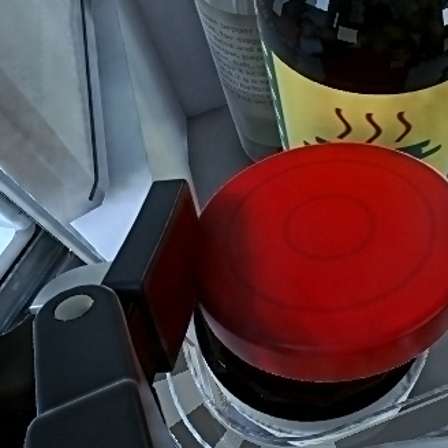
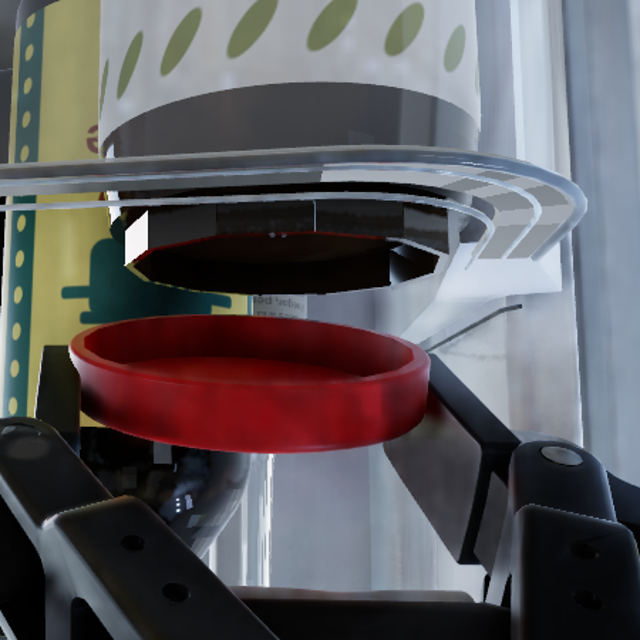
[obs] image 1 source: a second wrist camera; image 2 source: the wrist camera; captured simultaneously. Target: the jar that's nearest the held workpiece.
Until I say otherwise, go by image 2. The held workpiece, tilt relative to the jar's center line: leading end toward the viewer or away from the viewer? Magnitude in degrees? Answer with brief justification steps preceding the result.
If it were straight, the held workpiece would be seen about 83° from end-on
It's seen about 101° from end-on
Its tail end leans 101 - 83 = 18° away from the viewer, so its leading end points toward the viewer
Final answer: toward, 18°
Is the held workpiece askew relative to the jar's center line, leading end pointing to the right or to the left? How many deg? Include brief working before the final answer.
Leading end at (242, 342)
10 mm back along its center line: (241, 395)
If it were straight, that would be at (242, 397)
The difference has a component of 1.4 px to the left
At about 5.54 px/mm, that's 1.4 / 5.54 = 0.3 mm
Its tail end leans asin(0.3 / 10) = 2° that way, so its leading end points to the right
Final answer: right, 2°
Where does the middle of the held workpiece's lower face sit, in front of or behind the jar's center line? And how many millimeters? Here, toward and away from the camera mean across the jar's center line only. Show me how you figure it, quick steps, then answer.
Image 2: leading end at (242, 342), jar at (281, 270)
Image 1: leading end at (333, 257), jar at (309, 286)
Let g be the gap along the axis, d the offset away from image 2's camera, and s the offset to the right in image 2
s ≈ -6.9 mm
In image 2 it looks 13.2 mm out along the axis: 0.98 g + 0.2 d = 13.2
In image 1 it looks 5.5 mm out along the axis: 0.35 g + 0.93 d - 0.09 s = 5.5
Solving: g = 13.4 mm, d = 0.2 mm
Final answer: behind, 0.2 mm
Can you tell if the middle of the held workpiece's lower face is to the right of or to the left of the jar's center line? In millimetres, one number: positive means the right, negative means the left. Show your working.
Leading end at (242, 342), jar at (281, 270)
Gap along the axis ≈ 13.5 mm
Pushed straight on, it lands at (243, 271)
Its miss has a component of 37.8 px to the left
Scale that way ≈ 5.51 px/mm
Offset = 37.8 / 5.51 = 6.9 mm
Final answer: -6.9
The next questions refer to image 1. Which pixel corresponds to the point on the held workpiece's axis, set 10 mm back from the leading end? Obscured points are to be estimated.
(329, 228)
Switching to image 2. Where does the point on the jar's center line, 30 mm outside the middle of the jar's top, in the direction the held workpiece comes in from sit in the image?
(280, 435)
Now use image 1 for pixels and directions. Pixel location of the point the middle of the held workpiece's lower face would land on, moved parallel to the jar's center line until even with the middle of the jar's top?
(334, 278)
